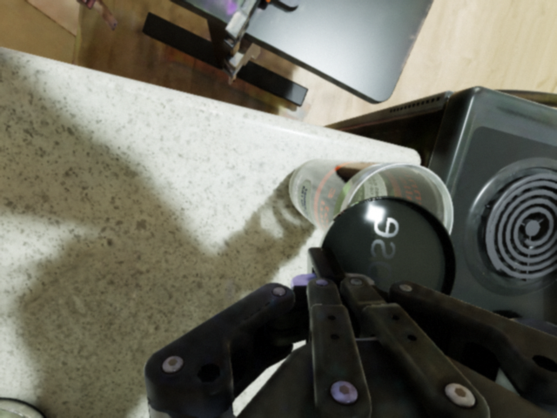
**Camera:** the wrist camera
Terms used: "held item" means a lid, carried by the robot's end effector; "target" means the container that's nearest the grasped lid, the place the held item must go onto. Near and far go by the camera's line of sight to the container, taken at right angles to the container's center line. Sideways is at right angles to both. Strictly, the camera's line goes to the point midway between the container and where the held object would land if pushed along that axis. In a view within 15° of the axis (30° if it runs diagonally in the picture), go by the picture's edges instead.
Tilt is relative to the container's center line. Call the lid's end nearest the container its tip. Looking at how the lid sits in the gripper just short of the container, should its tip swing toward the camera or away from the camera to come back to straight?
Its tip should swing 10° toward the camera.

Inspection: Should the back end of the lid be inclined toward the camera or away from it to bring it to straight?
The back end should be inclined 10° away from the camera.

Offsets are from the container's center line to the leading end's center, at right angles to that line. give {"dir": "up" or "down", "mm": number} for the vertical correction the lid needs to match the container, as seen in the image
{"dir": "up", "mm": 26}

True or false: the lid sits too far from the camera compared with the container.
False

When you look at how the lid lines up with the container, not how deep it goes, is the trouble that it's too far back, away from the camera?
No

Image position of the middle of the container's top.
[399, 223]

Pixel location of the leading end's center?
[383, 264]

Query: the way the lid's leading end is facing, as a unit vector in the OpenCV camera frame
[-0.05, 0.02, 1.00]

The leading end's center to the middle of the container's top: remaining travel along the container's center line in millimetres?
21 mm

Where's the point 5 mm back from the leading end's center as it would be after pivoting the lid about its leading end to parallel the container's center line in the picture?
[387, 267]

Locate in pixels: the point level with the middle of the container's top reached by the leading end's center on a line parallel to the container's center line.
[367, 252]
